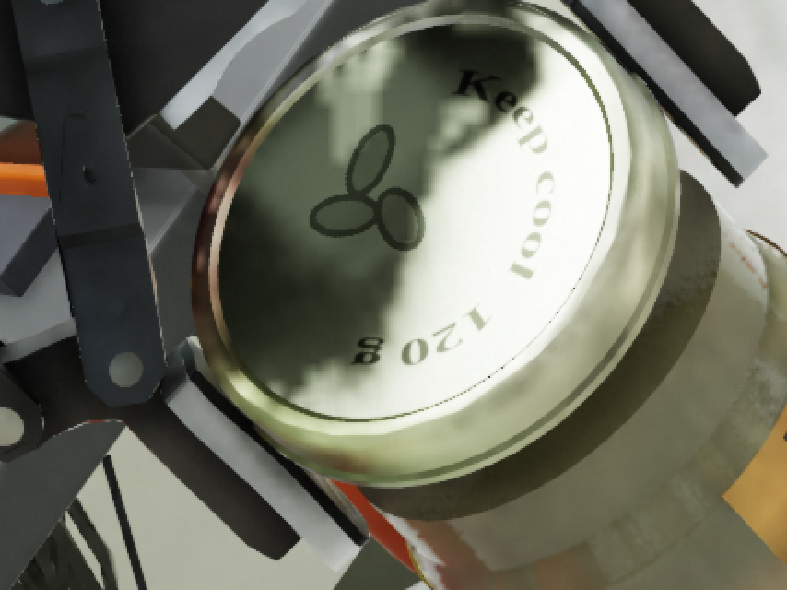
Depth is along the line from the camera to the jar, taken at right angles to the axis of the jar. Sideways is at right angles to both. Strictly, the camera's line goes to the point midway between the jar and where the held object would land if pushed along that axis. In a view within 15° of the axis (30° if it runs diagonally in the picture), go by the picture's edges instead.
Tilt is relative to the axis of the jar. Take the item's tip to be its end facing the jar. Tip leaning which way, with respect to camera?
Away from the camera.
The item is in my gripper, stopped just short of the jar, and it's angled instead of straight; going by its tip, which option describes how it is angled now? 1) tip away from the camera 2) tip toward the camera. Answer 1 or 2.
1
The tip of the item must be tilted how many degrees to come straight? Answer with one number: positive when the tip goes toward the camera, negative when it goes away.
+19°
